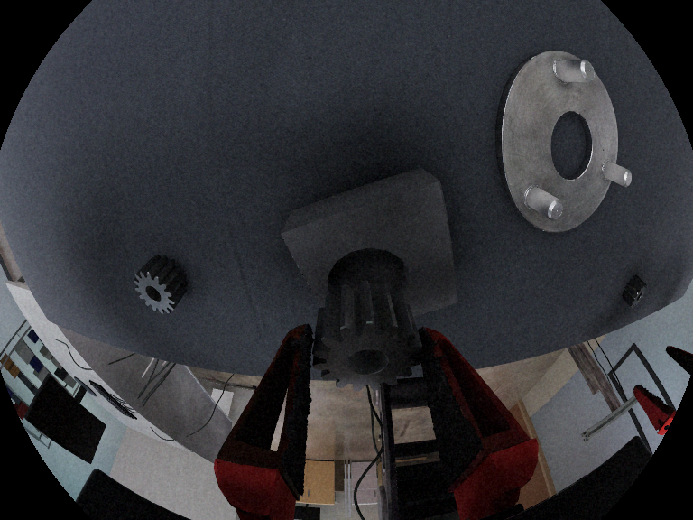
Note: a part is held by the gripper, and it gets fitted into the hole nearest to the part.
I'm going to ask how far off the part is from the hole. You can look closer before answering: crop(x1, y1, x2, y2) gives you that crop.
crop(220, 170, 450, 400)
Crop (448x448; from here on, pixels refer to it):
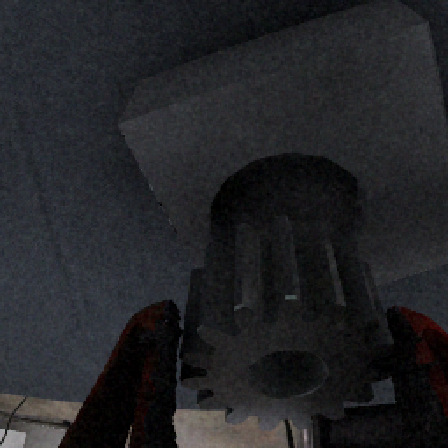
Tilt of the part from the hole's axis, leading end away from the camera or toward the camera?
Away
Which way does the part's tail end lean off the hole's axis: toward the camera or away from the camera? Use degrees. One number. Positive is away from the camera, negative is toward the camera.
-4
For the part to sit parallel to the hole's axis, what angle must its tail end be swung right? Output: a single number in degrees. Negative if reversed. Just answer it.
0
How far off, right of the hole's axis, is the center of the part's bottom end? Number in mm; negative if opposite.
-4.1
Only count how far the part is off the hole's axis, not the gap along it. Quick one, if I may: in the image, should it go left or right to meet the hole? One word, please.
right
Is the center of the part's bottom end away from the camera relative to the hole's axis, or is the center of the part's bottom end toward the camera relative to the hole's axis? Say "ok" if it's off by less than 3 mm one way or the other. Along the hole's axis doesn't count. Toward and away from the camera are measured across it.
Toward
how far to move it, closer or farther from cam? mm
farther, 4.1 mm
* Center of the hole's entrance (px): [289, 223]
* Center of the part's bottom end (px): [280, 291]
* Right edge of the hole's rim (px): [368, 213]
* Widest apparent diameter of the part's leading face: 181 px
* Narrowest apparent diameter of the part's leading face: 135 px
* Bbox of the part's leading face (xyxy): [190, 214, 369, 350]
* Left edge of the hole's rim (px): [209, 231]
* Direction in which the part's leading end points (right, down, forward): [0.00, -0.47, 0.88]
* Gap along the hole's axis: 30.5 mm
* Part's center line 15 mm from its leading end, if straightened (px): [284, 341]
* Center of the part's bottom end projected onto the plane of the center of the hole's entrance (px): [273, 213]
